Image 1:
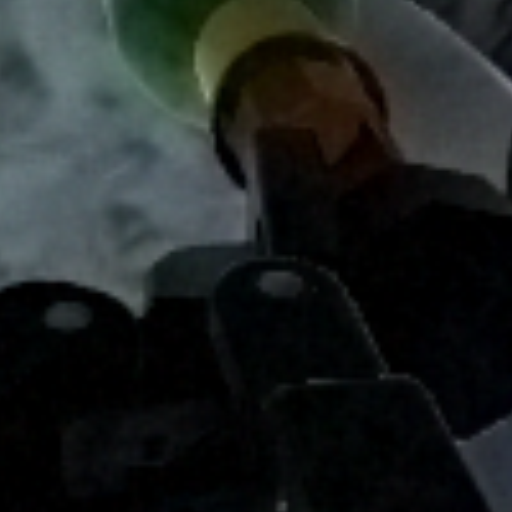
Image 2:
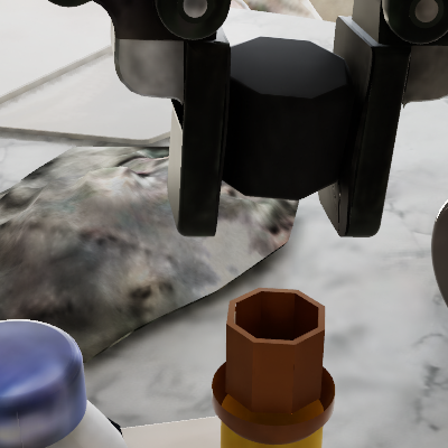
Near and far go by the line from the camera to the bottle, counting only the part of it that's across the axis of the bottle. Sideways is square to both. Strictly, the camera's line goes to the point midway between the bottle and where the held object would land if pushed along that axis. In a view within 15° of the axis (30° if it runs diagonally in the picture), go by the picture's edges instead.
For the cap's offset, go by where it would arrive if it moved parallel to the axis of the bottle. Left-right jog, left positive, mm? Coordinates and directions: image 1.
3 mm

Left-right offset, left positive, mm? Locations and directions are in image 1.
-3 mm

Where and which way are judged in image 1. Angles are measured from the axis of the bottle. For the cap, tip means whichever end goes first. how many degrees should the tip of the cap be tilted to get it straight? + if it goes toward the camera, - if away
+8°

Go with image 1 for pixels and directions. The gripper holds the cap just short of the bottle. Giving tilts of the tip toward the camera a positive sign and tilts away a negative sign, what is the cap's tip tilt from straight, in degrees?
-8°

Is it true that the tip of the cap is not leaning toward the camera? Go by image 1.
Yes
